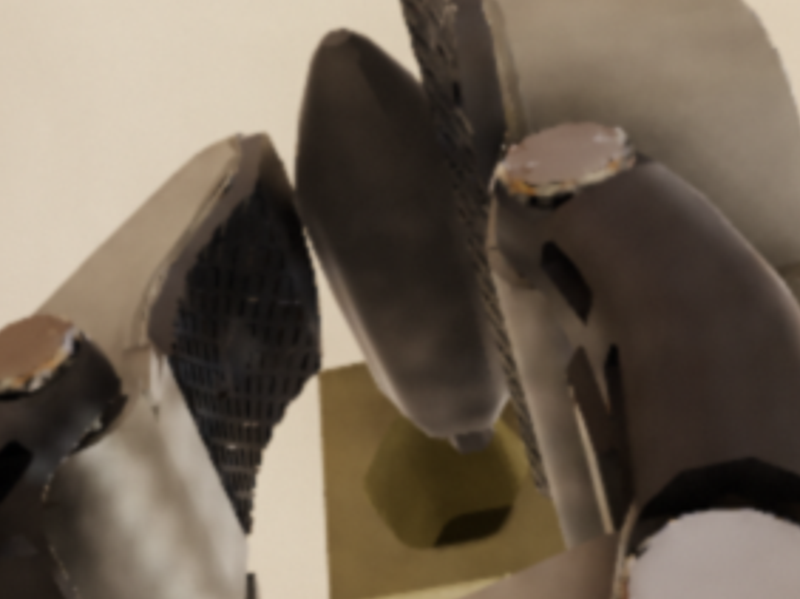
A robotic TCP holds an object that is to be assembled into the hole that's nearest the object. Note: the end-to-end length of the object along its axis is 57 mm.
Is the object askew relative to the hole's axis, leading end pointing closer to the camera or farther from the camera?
closer
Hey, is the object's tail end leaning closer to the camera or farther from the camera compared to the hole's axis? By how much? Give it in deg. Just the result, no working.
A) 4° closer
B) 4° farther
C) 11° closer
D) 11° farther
D
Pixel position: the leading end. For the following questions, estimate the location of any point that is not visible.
(472, 436)
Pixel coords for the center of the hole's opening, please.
(445, 472)
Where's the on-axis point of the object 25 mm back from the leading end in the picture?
(421, 286)
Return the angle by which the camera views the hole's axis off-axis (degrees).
31
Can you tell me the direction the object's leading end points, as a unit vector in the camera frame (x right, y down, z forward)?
[0.30, 0.74, 0.60]
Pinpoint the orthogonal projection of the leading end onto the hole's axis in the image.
(436, 453)
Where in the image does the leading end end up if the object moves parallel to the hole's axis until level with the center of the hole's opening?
(480, 455)
